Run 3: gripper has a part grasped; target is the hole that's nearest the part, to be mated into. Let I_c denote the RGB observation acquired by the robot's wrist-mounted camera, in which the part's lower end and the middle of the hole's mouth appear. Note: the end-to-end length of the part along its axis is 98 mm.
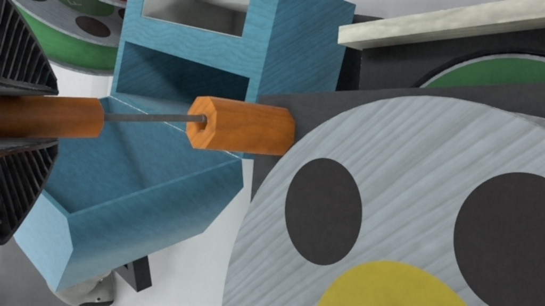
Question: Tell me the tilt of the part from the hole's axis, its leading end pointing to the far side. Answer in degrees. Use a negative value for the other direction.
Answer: 1
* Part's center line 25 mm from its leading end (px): (152, 117)
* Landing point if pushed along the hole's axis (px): (208, 118)
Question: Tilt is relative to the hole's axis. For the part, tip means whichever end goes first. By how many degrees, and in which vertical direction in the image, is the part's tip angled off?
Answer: 6° up
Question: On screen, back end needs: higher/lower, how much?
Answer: Higher, 6°
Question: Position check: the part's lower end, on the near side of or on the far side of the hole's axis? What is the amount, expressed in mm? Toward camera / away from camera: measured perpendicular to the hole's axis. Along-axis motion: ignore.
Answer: 5.2 mm to the near side
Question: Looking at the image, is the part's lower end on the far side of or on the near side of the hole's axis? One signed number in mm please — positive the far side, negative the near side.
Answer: -5.2
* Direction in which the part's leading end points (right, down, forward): [0.75, -0.03, 0.66]
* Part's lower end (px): (206, 118)
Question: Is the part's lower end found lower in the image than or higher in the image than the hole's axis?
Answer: Higher
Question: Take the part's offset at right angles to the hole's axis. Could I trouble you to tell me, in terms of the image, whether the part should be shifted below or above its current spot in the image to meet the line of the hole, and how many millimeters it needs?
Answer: Below, 2.0 mm
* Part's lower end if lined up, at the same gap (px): (198, 122)
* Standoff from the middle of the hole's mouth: 0.9 mm
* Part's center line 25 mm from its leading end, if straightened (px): (152, 111)
